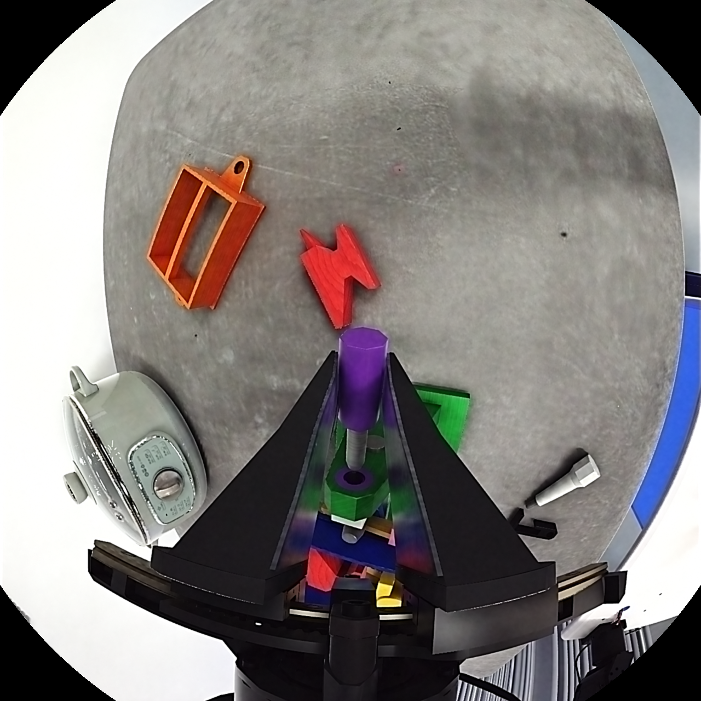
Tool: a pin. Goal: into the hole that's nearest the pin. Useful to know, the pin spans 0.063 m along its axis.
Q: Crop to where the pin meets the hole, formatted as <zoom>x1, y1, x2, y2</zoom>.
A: <zoom>290, 420, 410, 540</zoom>
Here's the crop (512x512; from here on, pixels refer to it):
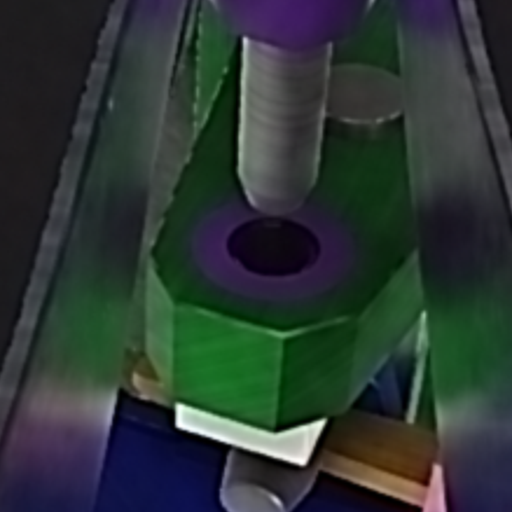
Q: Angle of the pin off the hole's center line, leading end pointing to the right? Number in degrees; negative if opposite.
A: -1
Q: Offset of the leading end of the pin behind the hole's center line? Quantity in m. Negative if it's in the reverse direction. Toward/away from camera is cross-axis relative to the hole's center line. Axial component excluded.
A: -0.0036
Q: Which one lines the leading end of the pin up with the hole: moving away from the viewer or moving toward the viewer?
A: Away
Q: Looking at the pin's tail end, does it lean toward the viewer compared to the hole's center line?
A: Yes
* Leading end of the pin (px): [276, 194]
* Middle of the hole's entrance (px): [273, 247]
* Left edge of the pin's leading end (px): [243, 192]
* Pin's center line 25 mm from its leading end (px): [288, 25]
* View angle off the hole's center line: 51°
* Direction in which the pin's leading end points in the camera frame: [-0.04, 0.86, 0.50]
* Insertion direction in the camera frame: [-0.04, 0.97, 0.25]
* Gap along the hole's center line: 0.0102 m
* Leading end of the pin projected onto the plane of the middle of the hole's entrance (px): [271, 267]
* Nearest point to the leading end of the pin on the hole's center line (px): [278, 174]
